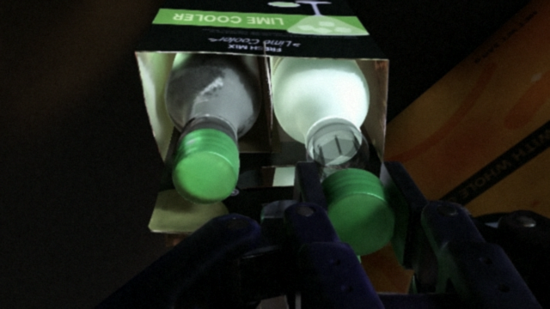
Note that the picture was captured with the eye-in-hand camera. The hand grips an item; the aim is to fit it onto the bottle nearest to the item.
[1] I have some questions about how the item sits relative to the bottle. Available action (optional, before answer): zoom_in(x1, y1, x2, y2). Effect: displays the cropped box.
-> zoom_in(270, 120, 410, 260)
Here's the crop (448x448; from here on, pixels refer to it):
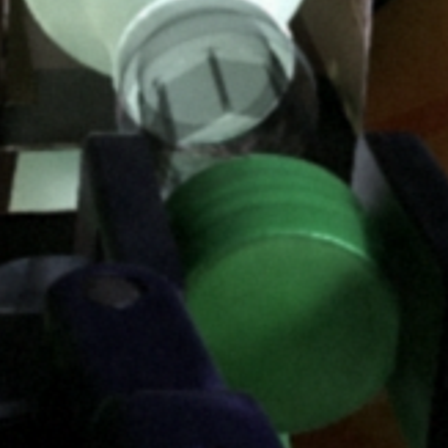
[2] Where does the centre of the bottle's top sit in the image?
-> [238, 178]
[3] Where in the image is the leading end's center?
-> [257, 253]
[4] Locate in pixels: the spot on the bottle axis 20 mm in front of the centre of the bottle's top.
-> [269, 281]
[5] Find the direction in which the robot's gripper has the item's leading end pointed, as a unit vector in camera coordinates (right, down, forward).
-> [0.00, -0.40, 0.92]
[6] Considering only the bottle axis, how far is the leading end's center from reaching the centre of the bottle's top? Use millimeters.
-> 15.0 mm
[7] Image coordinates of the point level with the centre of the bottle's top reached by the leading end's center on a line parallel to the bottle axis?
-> [234, 177]
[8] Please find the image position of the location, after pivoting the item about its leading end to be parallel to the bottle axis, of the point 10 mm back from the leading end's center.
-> [274, 310]
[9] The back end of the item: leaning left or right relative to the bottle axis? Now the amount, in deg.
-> 0 degrees
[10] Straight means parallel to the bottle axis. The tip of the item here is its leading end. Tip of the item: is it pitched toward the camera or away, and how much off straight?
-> Away, 8°
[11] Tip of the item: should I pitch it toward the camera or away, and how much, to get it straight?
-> Toward, 8°
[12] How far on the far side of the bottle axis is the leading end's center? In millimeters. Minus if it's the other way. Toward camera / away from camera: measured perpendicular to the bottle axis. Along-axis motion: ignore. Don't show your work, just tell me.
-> -0.2
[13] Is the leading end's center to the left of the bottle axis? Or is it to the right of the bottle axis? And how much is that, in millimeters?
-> Left, 0.4 mm
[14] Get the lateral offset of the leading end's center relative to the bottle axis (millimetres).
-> 0.5 mm
